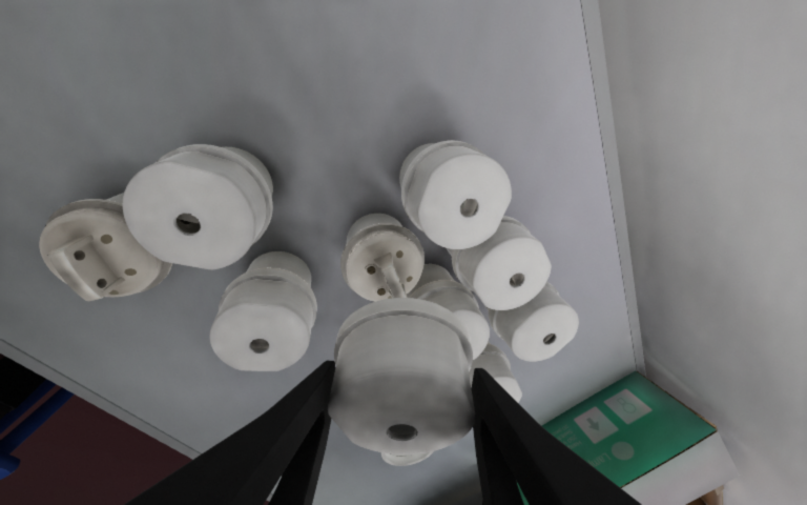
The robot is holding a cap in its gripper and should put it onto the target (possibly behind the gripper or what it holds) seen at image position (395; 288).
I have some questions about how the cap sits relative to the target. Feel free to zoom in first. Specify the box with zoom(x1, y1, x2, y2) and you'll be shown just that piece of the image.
zoom(300, 240, 550, 490)
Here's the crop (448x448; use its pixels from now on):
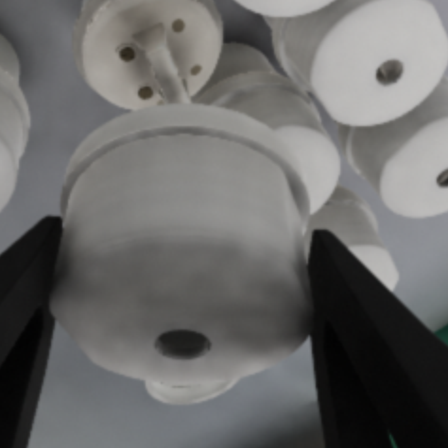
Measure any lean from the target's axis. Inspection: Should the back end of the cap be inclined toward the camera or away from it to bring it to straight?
The back end should be inclined 3° toward the camera.
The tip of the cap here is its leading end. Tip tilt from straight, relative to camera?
3° toward the camera.
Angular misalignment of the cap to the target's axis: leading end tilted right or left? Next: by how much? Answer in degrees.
13 degrees right
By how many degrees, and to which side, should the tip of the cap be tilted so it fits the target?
13° to the left
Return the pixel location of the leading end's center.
(185, 193)
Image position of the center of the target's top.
(171, 86)
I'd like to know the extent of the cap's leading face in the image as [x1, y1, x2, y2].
[65, 102, 305, 265]
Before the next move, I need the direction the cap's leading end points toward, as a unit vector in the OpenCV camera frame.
[0.01, -0.54, 0.84]
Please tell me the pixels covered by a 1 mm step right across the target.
3.6
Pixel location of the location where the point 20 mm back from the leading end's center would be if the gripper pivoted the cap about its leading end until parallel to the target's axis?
(207, 272)
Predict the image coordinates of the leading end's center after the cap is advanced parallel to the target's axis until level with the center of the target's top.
(155, 88)
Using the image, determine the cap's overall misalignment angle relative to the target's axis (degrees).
13
